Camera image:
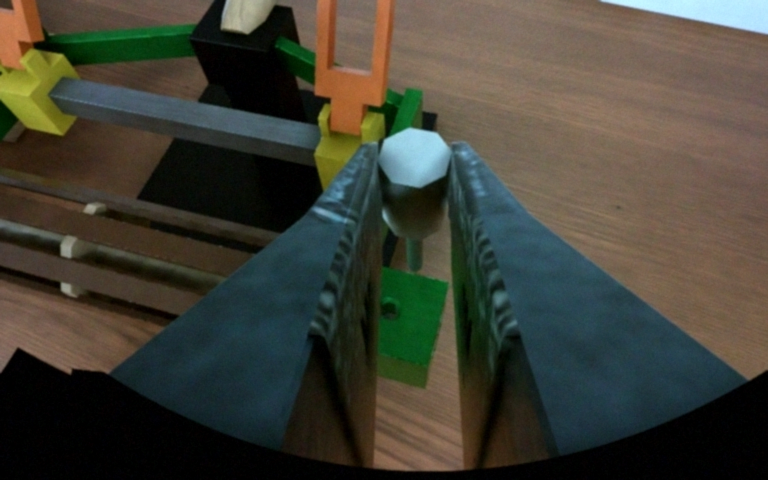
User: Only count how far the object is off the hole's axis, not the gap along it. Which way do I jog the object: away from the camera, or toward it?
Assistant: toward
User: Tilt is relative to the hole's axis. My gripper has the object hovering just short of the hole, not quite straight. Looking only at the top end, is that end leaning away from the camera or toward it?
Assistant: Toward the camera.
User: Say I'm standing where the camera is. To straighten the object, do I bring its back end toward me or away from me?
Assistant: Away
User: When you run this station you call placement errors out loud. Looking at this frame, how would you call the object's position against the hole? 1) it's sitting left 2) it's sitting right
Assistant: 2
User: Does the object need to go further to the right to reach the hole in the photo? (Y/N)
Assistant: N
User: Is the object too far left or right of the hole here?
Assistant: right
